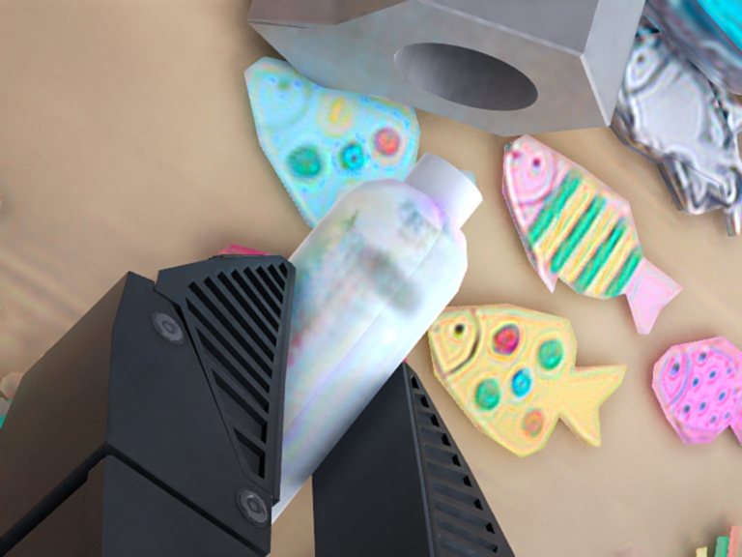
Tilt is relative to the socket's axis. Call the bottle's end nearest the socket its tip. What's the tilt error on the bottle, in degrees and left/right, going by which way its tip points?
22° right

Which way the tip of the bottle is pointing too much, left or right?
It points too much to the right.

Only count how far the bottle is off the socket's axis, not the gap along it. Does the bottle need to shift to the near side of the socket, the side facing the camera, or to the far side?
far

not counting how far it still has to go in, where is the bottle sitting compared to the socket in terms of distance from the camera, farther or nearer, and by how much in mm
nearer, 3.1 mm

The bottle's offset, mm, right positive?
3.6 mm

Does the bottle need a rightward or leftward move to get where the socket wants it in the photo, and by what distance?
Leftward, 3.6 mm

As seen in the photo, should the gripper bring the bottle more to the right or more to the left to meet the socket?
It should bring it more to the left.
